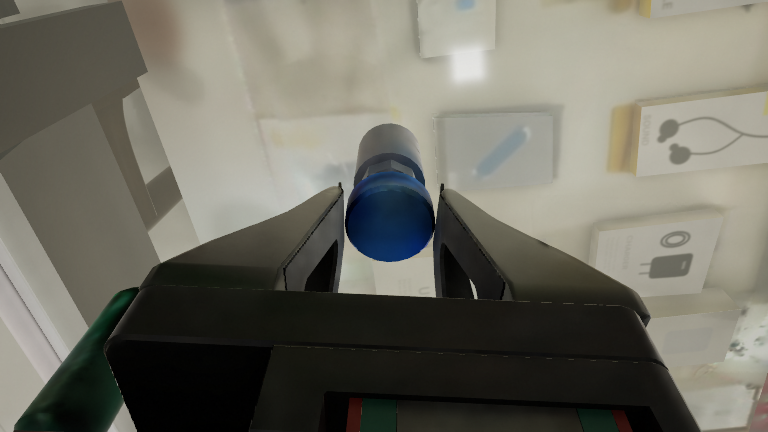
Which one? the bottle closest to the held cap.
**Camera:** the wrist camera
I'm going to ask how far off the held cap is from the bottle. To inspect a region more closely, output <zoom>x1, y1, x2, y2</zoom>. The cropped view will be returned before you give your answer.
<zoom>320, 90, 510, 280</zoom>
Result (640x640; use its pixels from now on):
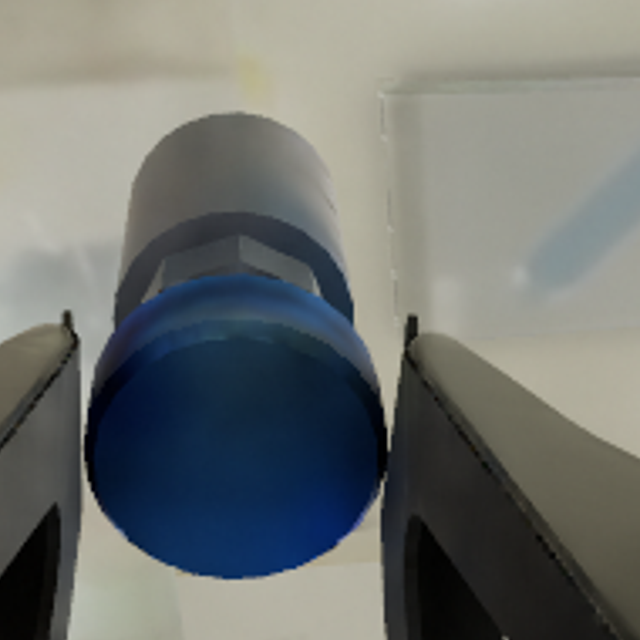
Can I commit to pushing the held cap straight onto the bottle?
Not yet. Shift the held cap 4.0 mm farther from the camera. Then slide it straight on.
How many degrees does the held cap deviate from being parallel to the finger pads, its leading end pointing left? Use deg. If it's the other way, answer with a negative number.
0
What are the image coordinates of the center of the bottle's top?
(234, 357)
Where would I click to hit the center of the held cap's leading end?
(234, 405)
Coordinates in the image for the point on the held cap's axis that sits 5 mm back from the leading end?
(235, 434)
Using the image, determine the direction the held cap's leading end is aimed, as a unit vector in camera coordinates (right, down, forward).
[0.00, -0.51, 0.86]
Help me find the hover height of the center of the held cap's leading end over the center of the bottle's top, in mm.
17.5 mm
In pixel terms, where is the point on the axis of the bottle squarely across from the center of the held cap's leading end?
(234, 444)
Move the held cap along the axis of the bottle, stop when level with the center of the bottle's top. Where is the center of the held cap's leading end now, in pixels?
(234, 320)
